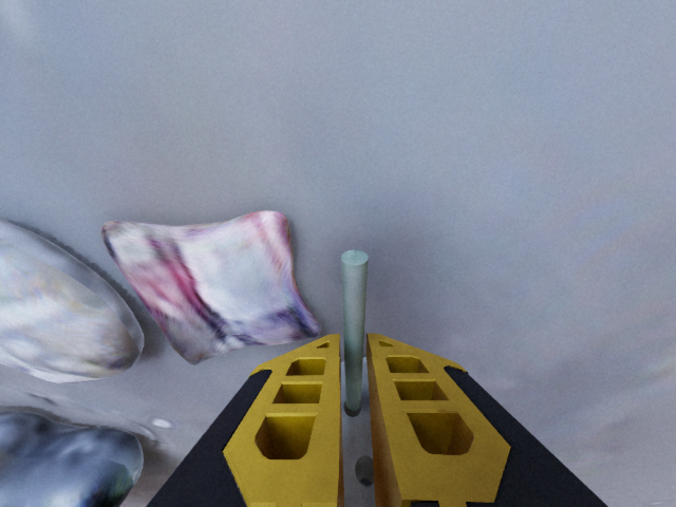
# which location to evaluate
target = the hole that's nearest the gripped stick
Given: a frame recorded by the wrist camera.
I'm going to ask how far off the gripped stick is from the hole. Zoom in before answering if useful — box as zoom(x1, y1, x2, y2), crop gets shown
zoom(280, 330, 390, 440)
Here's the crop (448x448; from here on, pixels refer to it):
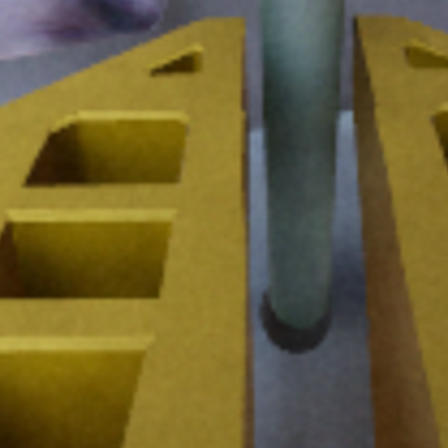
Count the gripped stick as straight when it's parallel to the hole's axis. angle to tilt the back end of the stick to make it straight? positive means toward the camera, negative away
-4°
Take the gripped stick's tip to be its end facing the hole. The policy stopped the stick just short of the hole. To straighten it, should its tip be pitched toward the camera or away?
Its tip should be pitched toward the camera.
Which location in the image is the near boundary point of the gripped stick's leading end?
(300, 328)
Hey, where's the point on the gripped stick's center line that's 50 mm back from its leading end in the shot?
(301, 78)
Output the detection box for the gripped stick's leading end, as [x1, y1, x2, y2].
[269, 260, 329, 328]
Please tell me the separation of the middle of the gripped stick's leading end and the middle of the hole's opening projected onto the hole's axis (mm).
1 mm
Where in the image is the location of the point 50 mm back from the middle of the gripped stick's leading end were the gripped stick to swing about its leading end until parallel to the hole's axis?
(290, 48)
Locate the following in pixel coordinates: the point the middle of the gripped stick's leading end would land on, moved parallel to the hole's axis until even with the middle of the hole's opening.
(299, 296)
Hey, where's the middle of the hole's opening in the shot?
(295, 311)
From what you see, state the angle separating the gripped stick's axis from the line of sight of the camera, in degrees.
21 degrees
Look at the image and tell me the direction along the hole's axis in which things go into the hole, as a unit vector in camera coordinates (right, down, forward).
[0.05, 0.87, 0.50]
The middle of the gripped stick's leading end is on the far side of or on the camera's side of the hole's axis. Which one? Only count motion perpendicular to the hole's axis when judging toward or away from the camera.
far side
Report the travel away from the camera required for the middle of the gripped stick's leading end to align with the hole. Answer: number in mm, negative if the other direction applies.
-2
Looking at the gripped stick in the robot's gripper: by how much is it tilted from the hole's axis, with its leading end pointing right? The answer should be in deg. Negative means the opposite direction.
-1
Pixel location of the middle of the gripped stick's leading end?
(299, 293)
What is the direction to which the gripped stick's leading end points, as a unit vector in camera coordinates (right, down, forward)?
[0.04, 0.83, 0.56]
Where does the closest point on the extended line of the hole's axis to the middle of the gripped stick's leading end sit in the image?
(295, 308)
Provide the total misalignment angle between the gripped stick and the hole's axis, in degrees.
4 degrees
